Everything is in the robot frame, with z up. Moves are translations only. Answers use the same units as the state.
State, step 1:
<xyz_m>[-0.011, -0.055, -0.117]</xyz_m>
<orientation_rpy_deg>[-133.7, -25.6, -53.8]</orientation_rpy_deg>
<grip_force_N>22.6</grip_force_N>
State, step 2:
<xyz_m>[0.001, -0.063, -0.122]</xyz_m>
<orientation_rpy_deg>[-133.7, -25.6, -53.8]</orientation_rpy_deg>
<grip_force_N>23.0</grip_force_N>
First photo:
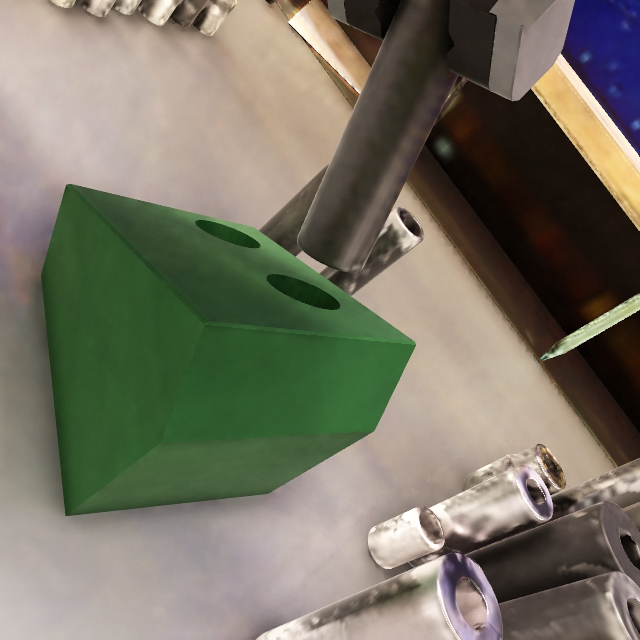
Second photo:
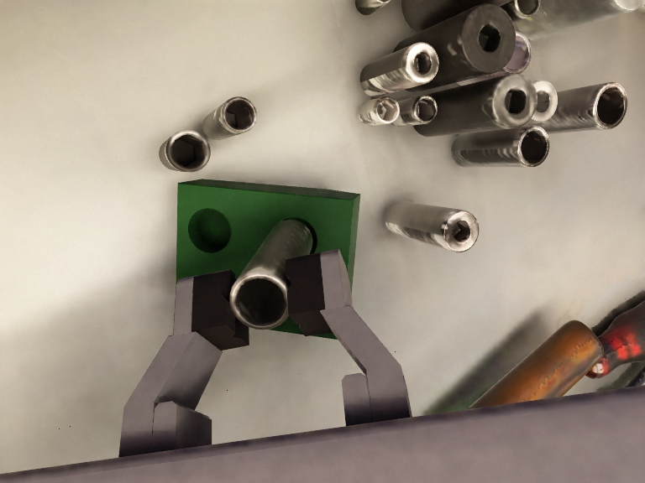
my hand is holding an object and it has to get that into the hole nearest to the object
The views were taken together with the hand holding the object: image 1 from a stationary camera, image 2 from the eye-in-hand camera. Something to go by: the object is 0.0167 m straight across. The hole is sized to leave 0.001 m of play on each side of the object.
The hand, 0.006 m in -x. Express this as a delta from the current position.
[-0.006, 0.000, 0.000]
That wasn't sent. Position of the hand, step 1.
[-0.011, -0.055, -0.117]
